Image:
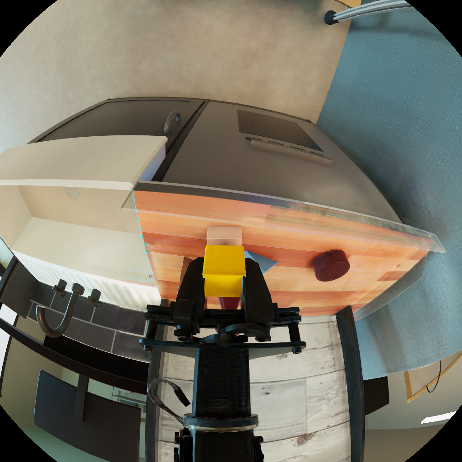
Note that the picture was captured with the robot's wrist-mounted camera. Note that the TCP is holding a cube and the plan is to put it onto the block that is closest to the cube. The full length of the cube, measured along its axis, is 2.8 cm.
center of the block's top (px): (224, 249)
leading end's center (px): (224, 257)
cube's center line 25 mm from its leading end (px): (223, 283)
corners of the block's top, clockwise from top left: (206, 238), (242, 238), (240, 259), (209, 259)
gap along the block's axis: 11 mm
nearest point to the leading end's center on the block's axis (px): (224, 260)
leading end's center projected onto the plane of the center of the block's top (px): (224, 246)
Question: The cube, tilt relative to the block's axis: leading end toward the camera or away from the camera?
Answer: away
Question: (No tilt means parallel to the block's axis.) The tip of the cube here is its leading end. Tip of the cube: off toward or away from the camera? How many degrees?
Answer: Away, 6°
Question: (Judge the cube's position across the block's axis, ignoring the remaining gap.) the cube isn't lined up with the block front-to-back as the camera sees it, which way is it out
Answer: forward, toward the camera
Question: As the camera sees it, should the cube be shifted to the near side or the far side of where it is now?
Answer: the far side
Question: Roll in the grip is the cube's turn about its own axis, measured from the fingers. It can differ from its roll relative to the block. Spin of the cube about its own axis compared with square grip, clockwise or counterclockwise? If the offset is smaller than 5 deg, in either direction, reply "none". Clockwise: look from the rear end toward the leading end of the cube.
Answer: none
